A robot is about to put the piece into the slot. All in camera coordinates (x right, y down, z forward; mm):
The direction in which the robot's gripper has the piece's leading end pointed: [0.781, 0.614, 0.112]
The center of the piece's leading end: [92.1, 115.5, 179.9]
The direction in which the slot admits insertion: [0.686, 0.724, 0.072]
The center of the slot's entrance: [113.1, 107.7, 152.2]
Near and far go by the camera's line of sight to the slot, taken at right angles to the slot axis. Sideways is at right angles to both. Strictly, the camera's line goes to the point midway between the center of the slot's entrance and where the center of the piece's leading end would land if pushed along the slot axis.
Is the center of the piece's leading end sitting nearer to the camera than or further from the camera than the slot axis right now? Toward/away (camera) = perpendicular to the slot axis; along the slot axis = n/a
Further
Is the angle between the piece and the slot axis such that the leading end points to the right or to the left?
Right
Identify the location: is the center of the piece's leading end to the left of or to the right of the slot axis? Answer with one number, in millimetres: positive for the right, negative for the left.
-20.3
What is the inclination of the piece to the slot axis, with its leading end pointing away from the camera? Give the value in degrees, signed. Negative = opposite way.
+2
